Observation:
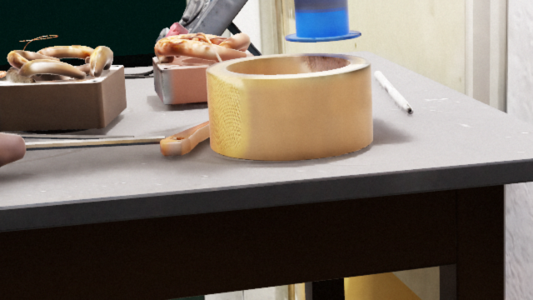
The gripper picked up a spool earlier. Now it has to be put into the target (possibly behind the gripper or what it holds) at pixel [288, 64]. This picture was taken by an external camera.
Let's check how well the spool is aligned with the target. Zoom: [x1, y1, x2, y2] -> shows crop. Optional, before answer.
[210, 0, 500, 290]
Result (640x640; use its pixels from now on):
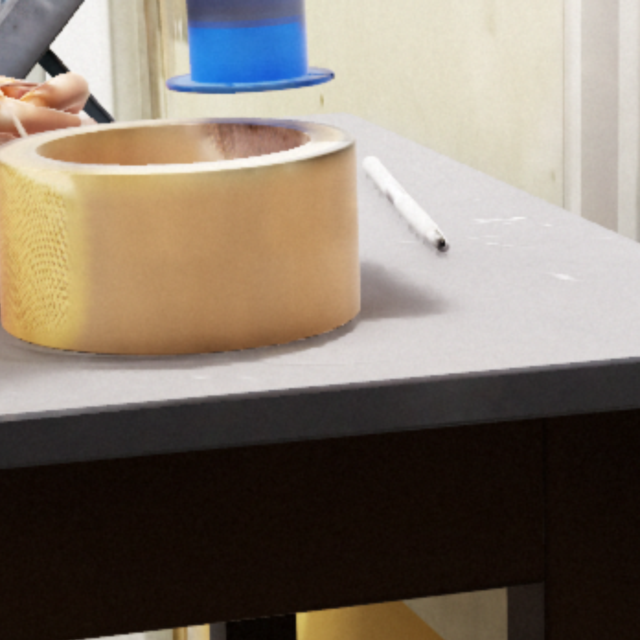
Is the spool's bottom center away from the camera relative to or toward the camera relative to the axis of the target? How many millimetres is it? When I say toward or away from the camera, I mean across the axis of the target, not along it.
Hard to tell from this view: somewhere between 30 mm away and 46 mm away. I'd look again from closer, or from another side.
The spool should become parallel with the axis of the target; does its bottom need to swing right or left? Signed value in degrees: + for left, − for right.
0.9
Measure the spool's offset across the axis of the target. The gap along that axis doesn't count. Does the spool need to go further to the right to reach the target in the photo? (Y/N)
N
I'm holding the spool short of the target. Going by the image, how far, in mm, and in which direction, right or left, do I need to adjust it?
23 mm, left
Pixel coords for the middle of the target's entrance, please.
(174, 142)
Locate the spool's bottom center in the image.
(250, 82)
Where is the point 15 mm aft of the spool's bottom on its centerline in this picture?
(247, 32)
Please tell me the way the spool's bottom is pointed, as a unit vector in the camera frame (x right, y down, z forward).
[0.06, 0.98, 0.21]
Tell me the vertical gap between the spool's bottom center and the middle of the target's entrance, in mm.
12
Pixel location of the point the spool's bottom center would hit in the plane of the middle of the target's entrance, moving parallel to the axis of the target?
(251, 122)
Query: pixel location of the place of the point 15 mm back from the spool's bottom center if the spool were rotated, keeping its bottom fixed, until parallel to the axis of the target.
(248, 32)
